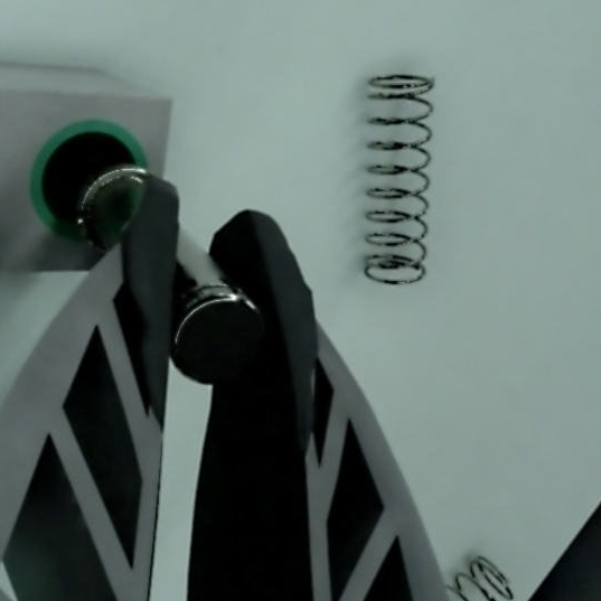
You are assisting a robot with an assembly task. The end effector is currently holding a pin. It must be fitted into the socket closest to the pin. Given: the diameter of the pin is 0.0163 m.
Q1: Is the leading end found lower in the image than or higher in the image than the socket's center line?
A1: Lower

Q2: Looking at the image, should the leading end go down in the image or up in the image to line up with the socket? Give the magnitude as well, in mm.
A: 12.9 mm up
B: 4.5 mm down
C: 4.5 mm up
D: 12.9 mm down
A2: C

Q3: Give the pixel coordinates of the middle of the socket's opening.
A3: (90, 181)

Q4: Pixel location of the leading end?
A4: (121, 207)

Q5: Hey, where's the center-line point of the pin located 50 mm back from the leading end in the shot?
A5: (199, 314)

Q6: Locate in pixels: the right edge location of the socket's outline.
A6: (137, 176)

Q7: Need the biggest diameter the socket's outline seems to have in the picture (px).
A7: 101 px

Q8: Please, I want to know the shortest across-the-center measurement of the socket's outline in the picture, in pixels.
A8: 92 px

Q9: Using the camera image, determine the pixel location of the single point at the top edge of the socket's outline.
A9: (89, 131)

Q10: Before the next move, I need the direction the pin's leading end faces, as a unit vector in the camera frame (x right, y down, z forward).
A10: [-0.22, -0.29, 0.93]

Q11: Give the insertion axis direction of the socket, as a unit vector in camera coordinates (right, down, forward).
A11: [-0.39, -0.29, 0.87]

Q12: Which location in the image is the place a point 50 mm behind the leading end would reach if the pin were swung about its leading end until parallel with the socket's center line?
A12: (262, 311)

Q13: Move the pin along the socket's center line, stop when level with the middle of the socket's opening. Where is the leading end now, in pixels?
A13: (116, 203)
